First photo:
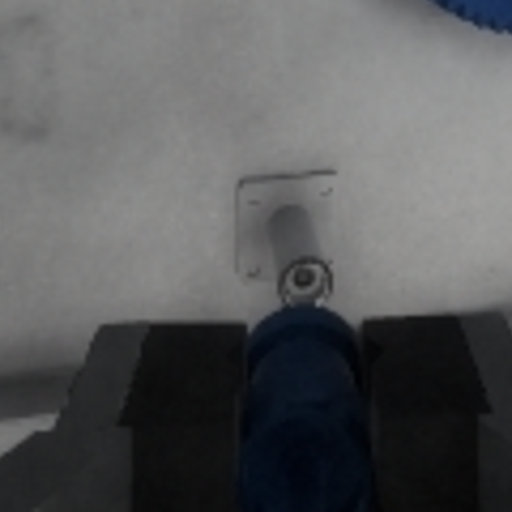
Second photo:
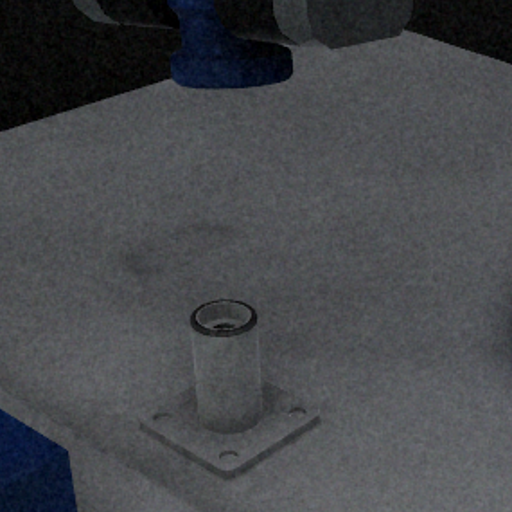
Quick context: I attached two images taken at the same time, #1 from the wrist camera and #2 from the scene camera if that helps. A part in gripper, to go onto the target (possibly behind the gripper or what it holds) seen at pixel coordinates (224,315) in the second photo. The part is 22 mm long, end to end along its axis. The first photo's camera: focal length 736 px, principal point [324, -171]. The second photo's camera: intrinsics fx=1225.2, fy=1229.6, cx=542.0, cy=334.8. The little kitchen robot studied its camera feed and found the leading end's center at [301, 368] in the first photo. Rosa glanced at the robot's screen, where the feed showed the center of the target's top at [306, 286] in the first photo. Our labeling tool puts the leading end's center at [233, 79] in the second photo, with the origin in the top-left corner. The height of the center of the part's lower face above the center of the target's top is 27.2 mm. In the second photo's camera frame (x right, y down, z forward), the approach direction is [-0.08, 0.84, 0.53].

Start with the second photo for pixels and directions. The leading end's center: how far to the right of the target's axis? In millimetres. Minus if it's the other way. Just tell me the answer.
+3
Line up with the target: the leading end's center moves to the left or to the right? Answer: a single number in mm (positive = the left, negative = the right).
+3
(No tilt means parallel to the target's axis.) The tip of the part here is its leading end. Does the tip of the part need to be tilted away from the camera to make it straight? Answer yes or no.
yes
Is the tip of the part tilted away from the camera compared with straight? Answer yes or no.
no
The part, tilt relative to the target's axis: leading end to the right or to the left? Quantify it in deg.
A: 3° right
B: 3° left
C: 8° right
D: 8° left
A
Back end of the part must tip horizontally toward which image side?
Right
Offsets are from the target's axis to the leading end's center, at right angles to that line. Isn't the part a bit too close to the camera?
No
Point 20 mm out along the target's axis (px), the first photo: [337, 389]
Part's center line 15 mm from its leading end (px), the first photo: [302, 478]
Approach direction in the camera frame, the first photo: [-0.21, -0.03, 0.98]
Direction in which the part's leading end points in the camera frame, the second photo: [0.01, 0.93, 0.38]
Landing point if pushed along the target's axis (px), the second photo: [244, 273]
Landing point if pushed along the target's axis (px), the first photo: [268, 231]
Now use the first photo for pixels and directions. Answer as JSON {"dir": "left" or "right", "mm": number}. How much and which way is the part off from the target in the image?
{"dir": "left", "mm": 3}
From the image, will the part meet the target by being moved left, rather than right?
No
